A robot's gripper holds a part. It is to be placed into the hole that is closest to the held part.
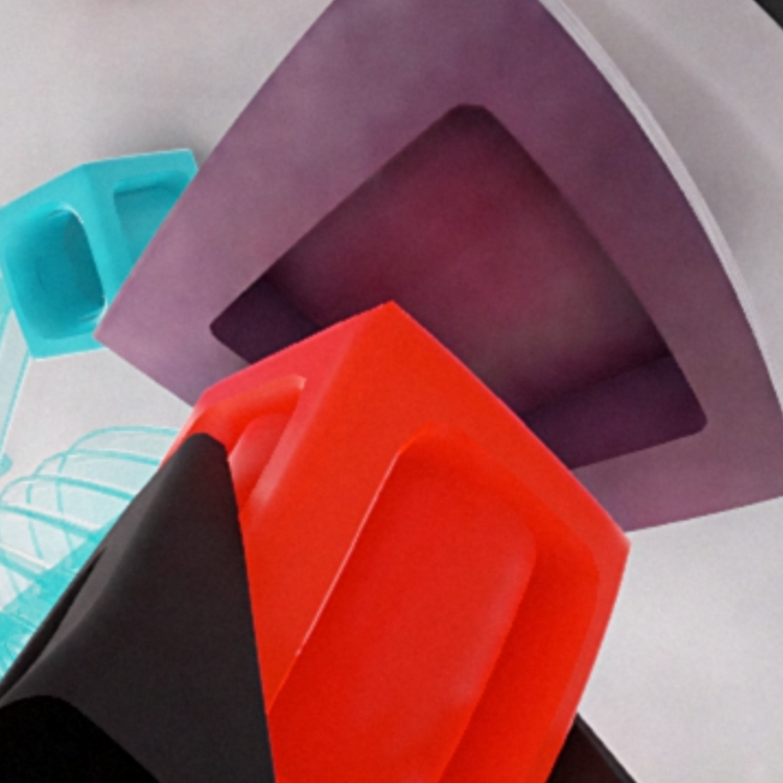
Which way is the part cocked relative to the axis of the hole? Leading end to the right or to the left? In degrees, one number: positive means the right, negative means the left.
8
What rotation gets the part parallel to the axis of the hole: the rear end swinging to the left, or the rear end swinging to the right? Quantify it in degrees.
8 degrees right
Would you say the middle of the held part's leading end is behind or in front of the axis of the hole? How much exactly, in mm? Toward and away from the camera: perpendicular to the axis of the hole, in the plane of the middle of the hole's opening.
7.6 mm behind
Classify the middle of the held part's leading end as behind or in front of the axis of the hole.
Behind
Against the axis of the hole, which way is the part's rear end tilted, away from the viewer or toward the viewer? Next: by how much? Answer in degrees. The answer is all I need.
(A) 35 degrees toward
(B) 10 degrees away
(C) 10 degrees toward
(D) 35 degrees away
B
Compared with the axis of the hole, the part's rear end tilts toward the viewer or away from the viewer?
Away
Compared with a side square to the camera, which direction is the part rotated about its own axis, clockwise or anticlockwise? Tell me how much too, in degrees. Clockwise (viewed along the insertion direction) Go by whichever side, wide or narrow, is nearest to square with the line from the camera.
34 degrees clockwise
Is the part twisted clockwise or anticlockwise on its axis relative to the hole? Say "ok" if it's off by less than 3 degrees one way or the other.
ok
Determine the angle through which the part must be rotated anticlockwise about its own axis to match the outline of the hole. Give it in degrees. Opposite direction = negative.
0
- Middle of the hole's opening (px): (453, 371)
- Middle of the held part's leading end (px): (408, 454)
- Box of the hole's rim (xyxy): [203, 91, 712, 504]
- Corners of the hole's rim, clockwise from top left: (203, 329), (471, 91), (712, 428), (434, 504)
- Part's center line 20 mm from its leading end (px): (340, 600)
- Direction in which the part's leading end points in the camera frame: [0.46, -0.83, 0.31]
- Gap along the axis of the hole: 8.4 mm
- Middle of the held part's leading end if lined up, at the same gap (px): (441, 425)
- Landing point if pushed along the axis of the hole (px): (422, 402)
